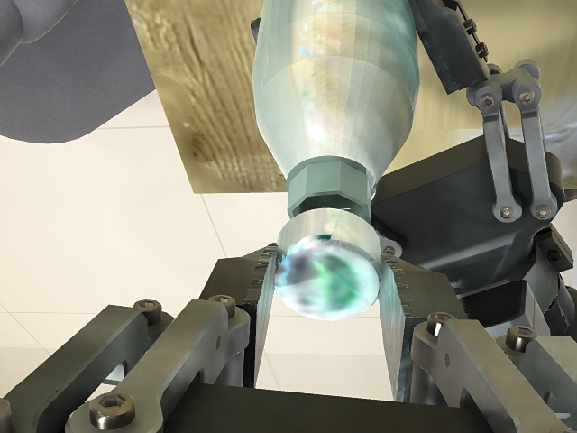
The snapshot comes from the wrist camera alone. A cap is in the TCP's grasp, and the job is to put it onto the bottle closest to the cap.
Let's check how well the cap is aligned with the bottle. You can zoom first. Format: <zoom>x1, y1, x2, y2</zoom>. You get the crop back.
<zoom>250, 160, 430, 340</zoom>
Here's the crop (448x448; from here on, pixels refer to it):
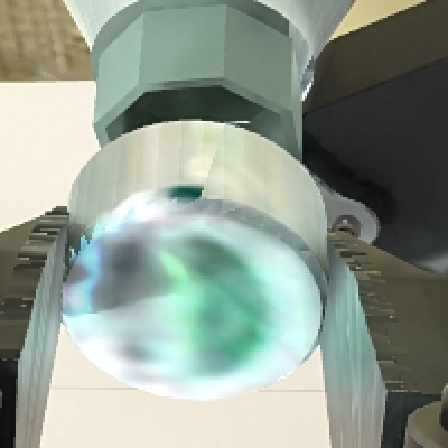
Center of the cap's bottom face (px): (195, 221)
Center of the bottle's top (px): (197, 144)
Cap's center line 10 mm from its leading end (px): (192, 281)
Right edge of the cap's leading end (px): (328, 229)
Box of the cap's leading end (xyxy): [67, 118, 325, 315]
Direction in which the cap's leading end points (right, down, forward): [0.08, -0.62, 0.78]
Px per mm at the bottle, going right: 8.5
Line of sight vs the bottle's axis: 52 deg
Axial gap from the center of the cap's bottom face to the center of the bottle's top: 9.7 mm
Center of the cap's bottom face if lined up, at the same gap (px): (194, 210)
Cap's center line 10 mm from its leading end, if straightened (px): (191, 294)
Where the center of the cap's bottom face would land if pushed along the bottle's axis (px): (199, 155)
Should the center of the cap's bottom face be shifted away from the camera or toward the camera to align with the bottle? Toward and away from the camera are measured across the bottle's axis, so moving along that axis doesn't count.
Toward
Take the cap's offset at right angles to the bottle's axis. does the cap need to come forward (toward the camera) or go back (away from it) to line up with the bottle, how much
forward, 2.1 mm
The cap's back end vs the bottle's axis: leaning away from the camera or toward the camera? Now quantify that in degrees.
Toward, 13 deg
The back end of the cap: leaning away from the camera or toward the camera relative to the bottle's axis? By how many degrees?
Toward, 13 deg
